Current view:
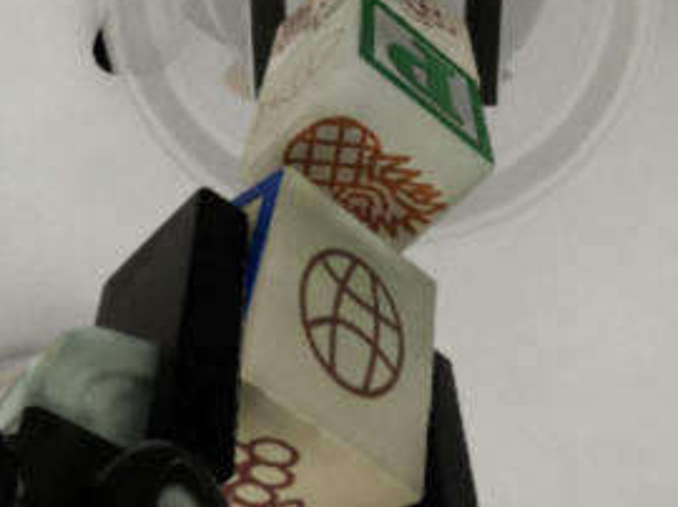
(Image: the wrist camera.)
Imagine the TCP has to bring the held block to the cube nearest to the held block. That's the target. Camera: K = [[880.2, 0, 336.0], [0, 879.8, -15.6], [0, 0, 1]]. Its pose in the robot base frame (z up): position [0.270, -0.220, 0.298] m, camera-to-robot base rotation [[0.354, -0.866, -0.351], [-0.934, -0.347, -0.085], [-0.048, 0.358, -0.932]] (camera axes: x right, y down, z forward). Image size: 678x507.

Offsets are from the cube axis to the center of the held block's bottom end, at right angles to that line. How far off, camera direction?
5.1 mm too far from the camera.
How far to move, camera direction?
5.1 mm toward the camera.
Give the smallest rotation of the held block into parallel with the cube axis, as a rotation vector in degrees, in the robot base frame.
[0, 14, 0]
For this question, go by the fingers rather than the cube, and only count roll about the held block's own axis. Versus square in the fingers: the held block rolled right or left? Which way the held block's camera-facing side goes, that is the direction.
Right
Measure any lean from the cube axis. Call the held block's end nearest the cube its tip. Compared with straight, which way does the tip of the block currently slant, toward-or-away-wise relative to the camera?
Toward the camera
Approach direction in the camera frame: [0.05, -0.36, 0.93]
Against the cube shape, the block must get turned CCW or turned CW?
CCW
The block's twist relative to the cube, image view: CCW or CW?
CW
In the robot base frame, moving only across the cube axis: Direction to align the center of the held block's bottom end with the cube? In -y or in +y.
-y
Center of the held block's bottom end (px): [292, 265]
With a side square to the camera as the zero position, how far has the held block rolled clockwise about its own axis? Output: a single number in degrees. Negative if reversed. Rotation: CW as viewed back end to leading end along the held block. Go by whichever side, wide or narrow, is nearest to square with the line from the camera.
35.2
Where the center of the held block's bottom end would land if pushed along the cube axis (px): [302, 195]
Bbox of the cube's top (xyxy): [232, 52, 500, 282]
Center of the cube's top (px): [364, 173]
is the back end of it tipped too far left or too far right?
left
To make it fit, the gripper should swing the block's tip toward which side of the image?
Left
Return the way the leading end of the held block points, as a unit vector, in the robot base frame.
[0.25, -0.01, -0.97]
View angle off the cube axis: 33.1 degrees
